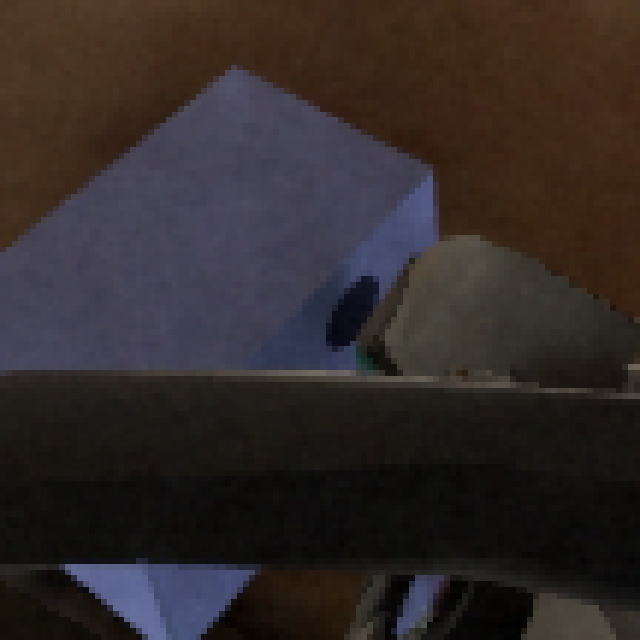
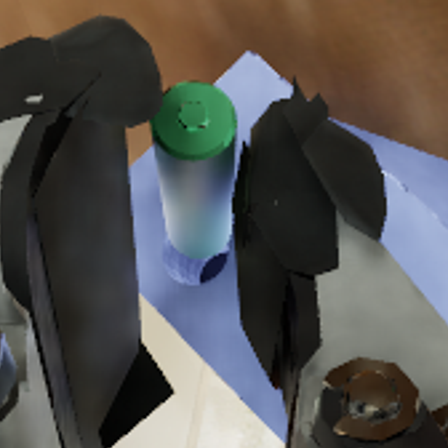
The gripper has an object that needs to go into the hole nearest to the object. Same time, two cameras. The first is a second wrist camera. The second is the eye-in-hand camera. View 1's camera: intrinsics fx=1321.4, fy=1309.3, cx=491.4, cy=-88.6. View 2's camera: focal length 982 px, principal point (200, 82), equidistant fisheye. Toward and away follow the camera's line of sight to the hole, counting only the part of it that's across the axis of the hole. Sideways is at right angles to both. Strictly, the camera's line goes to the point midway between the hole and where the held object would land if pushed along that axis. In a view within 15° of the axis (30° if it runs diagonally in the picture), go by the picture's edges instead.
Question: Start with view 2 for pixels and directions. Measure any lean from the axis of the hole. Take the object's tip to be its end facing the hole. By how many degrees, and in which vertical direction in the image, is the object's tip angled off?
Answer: 3.7° down

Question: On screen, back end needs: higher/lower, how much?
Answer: Lower, 3.7°

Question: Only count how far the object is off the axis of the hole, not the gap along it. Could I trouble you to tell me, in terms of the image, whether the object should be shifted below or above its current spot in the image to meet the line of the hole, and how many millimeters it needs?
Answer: Below, 3 mm
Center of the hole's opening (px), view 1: (353, 312)
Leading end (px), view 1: (377, 330)
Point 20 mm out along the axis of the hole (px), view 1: (475, 386)
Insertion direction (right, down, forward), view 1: [-0.82, -0.33, 0.47]
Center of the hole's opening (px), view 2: (194, 251)
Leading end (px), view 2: (199, 228)
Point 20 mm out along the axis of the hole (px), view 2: (162, 222)
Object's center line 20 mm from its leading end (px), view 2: (196, 186)
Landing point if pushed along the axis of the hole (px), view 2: (203, 232)
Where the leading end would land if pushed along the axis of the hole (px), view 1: (360, 320)

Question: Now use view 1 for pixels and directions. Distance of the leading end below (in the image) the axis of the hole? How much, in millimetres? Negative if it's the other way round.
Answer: 0

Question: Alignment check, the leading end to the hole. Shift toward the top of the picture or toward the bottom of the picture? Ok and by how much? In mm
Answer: 0 mm
